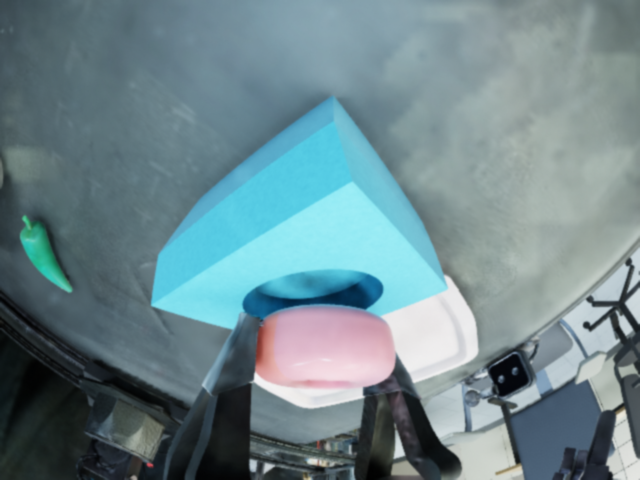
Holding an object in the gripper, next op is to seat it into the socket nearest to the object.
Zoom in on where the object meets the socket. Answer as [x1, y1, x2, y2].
[170, 140, 450, 420]
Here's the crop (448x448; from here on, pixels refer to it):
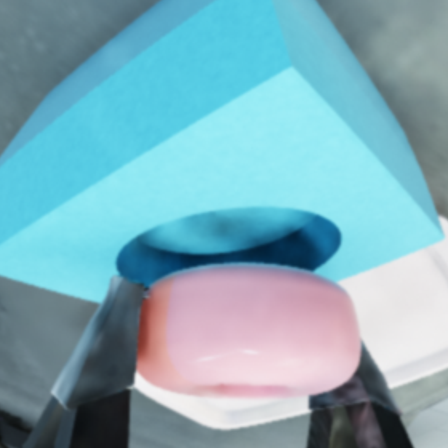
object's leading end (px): (246, 294)
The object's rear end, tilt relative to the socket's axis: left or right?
left
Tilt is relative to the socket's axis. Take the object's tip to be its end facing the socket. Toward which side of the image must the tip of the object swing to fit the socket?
Left
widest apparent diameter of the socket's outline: 227 px
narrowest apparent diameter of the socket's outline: 86 px
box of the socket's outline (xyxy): [116, 207, 341, 297]
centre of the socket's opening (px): (230, 261)
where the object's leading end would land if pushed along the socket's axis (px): (241, 261)
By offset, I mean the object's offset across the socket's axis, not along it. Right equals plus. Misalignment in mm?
3.1 mm
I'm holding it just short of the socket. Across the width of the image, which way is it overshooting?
To the right.
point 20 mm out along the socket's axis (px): (239, 331)
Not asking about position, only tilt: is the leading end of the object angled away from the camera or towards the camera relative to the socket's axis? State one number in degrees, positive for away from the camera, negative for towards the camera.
1
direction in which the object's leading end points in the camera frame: [0.02, -0.82, 0.57]
